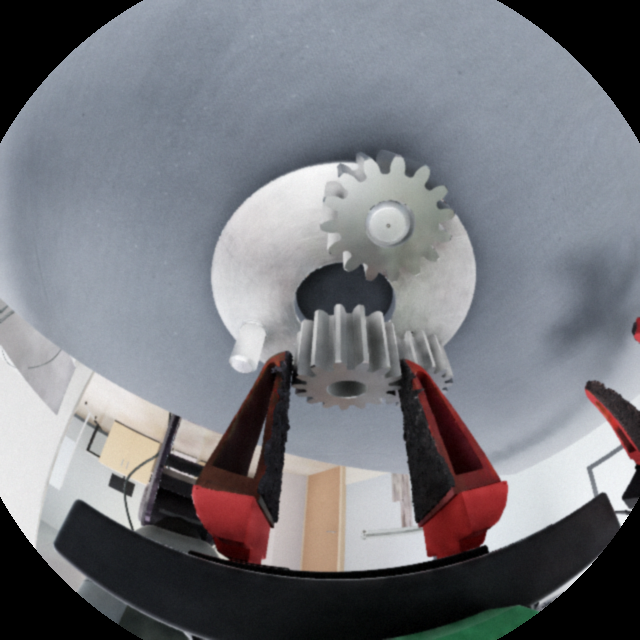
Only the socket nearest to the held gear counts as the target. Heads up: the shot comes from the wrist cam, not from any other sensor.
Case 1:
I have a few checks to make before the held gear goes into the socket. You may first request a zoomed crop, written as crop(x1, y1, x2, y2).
crop(250, 260, 440, 450)
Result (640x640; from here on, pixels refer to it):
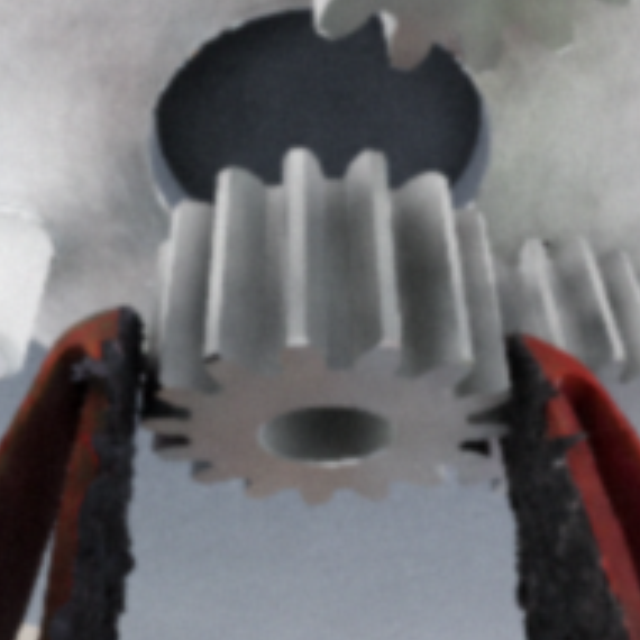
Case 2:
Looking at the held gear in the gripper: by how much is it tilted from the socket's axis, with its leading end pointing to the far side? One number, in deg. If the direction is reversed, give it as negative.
-7
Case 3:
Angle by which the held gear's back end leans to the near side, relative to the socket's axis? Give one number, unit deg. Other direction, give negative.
-7
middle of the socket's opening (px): (320, 160)
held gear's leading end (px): (324, 261)
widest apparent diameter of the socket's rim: 341 px
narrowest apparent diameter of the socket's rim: 266 px
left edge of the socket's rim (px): (150, 168)
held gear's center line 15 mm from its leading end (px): (326, 361)
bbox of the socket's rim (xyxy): [149, 11, 490, 278]
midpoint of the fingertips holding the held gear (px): (322, 367)
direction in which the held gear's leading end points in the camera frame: [0.05, -0.75, 0.66]
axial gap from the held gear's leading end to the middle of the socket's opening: 20.6 mm
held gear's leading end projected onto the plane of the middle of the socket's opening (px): (320, 160)
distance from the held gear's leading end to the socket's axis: 0.0 mm
